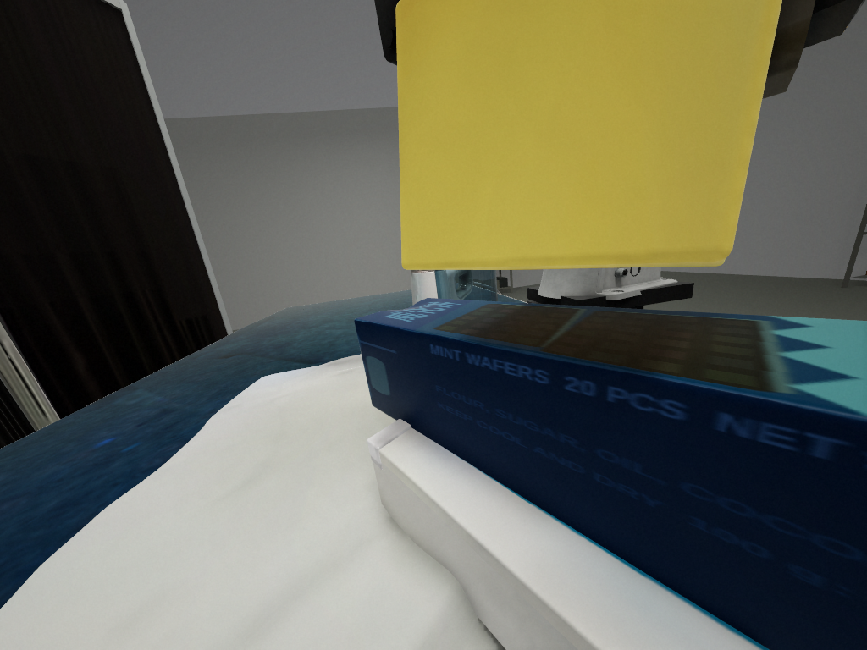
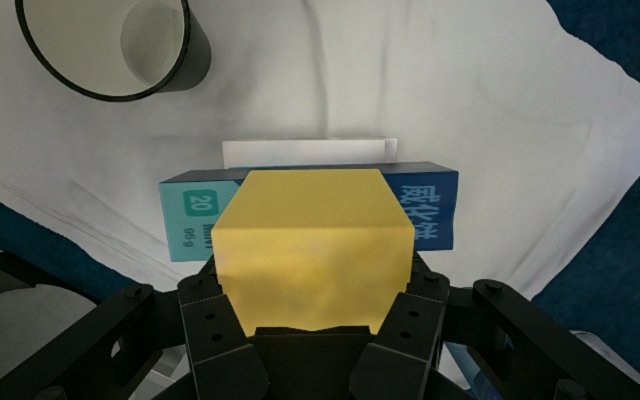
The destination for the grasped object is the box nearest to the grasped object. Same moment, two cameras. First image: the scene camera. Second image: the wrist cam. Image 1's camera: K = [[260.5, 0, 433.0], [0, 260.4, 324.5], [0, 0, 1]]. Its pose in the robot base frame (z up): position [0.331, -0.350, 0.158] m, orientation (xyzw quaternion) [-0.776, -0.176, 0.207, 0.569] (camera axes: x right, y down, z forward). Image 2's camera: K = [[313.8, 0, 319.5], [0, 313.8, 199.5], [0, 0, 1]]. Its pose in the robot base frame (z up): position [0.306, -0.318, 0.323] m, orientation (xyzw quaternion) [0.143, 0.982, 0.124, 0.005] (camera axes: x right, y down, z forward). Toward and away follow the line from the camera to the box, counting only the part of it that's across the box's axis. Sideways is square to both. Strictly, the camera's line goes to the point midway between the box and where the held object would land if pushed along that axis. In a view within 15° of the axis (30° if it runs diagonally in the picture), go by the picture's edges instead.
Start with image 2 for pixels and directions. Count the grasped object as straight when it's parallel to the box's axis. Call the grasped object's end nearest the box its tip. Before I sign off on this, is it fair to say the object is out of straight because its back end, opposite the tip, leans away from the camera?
Yes
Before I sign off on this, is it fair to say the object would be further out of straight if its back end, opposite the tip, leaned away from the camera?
Yes
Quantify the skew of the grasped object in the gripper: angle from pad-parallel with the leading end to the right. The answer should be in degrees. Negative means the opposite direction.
0
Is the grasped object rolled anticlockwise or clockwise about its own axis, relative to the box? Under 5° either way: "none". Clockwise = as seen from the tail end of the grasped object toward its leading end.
none
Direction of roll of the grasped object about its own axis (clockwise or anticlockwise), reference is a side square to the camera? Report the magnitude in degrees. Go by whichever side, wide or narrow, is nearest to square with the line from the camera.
1° anticlockwise
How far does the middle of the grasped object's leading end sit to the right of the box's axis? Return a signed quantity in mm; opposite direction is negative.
2.2
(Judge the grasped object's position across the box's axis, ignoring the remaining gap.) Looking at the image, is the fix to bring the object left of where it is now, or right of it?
The fix is to bring it left.
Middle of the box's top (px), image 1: (565, 323)
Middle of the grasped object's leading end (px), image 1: (558, 268)
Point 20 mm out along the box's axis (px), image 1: (566, 261)
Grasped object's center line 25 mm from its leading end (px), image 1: (565, 181)
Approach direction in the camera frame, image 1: [0.12, 0.96, 0.27]
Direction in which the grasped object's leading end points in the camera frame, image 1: [0.01, 0.98, 0.19]
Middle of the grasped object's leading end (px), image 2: (315, 226)
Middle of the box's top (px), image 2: (311, 218)
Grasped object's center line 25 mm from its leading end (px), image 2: (315, 248)
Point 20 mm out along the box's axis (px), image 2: (311, 228)
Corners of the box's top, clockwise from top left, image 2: (156, 182), (460, 171), (454, 251), (170, 263)
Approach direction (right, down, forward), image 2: [-0.03, -0.25, 0.97]
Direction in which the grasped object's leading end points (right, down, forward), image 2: [-0.01, -0.37, 0.93]
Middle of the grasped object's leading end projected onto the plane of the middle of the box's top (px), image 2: (314, 217)
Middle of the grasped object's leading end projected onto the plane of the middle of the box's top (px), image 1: (558, 323)
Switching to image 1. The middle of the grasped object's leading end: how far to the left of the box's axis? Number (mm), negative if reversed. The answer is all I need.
2.2
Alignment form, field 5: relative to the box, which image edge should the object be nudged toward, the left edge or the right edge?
Right edge
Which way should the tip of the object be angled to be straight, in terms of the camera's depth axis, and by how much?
Away from the camera, 7°
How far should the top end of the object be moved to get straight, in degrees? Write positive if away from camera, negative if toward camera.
-7°
